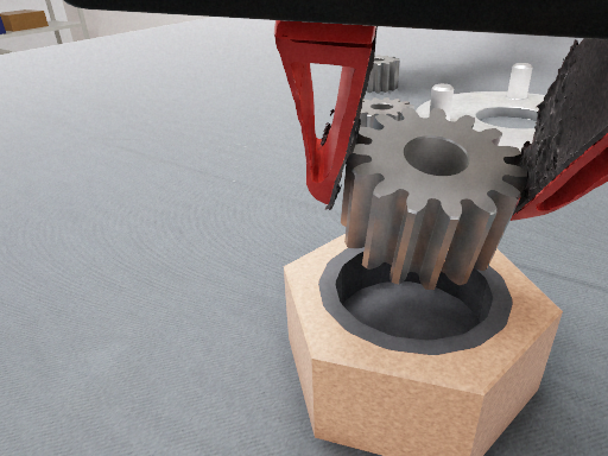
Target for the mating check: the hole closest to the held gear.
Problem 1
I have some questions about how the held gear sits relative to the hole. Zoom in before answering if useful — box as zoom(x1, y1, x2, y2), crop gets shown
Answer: zoom(278, 20, 608, 350)
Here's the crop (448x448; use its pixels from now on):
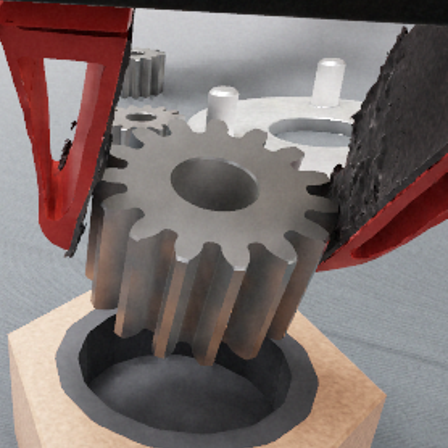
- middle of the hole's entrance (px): (181, 360)
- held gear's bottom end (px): (188, 282)
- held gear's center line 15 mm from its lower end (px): (203, 228)
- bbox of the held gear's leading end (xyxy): [85, 216, 295, 367]
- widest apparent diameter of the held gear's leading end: 212 px
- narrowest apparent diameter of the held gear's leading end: 146 px
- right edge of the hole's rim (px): (291, 373)
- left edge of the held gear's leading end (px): (86, 265)
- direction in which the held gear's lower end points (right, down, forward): [-0.01, 0.69, 0.73]
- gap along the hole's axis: 18 mm
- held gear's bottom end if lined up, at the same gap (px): (188, 289)
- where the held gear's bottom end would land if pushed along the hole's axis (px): (181, 352)
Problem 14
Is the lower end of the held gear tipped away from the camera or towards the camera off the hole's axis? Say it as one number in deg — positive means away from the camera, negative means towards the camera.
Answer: +15
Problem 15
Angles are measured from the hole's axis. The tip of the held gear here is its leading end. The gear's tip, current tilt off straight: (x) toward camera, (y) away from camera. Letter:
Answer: y
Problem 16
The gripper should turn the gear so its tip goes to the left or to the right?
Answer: So the tip goes to the right.
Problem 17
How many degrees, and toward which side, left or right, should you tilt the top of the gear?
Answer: 6 degrees, left
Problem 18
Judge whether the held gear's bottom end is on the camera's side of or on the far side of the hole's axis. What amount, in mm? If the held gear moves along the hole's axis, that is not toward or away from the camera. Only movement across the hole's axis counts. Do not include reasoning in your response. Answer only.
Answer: 3 mm to the far side
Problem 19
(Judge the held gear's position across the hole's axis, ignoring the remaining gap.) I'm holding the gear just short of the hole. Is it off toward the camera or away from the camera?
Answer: It's off away from the camera.
